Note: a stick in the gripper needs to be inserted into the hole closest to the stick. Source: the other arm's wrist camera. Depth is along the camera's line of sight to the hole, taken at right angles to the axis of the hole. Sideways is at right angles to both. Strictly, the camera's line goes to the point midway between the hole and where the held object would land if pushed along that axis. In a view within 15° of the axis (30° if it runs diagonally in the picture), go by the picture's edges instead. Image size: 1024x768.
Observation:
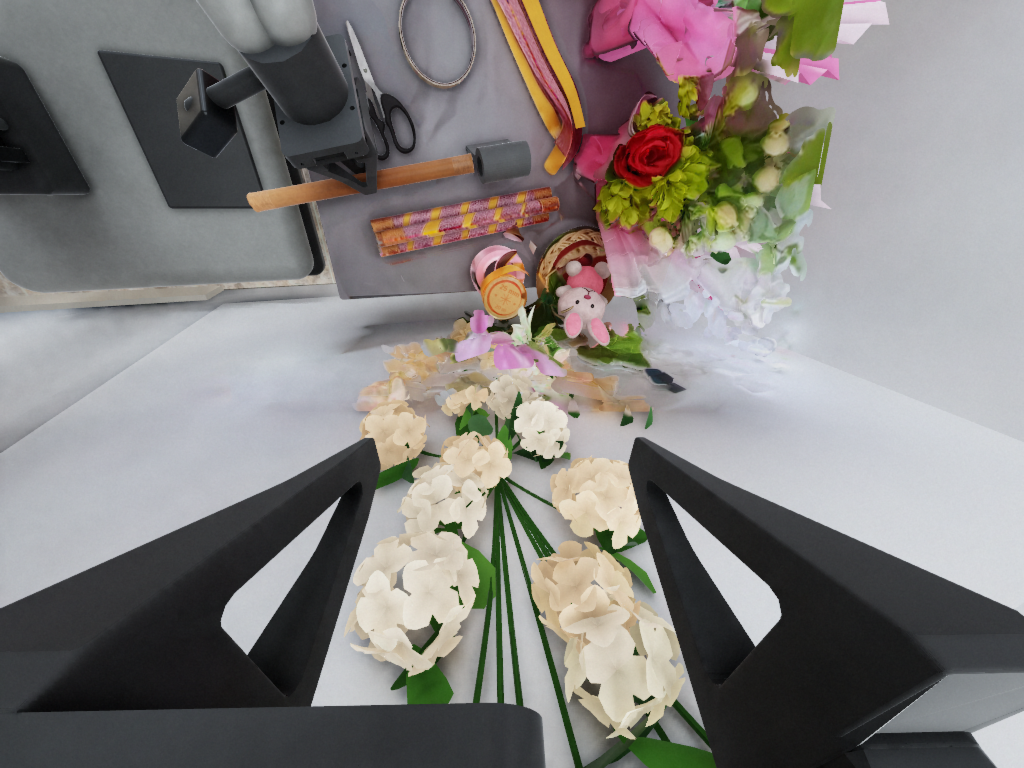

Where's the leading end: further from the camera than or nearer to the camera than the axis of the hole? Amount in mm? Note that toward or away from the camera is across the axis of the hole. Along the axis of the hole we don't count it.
Hard to tell from this view: probably between 18.0 mm nearer and 3.0 mm further. I'd look again from closer, or from another side.

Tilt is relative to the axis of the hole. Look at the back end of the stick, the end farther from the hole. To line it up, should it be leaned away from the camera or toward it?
Toward it

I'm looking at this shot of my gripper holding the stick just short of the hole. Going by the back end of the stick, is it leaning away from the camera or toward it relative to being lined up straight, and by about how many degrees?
Away from the camera, 9°

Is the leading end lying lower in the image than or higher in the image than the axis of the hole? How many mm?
Higher, 4.3 mm

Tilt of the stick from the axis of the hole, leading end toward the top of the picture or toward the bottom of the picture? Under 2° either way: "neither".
neither

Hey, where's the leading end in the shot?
(472, 162)

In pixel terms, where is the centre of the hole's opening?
(479, 166)

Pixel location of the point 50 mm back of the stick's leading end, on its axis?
(429, 170)

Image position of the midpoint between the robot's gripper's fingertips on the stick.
(369, 185)

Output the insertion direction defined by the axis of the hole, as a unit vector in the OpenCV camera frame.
[0.94, -0.29, 0.18]

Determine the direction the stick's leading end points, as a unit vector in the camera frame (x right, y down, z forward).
[0.98, -0.22, 0.05]

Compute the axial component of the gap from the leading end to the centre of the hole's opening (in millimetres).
8.7 mm

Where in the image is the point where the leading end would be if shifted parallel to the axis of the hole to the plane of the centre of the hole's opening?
(480, 161)

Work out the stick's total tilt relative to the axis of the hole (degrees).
9°
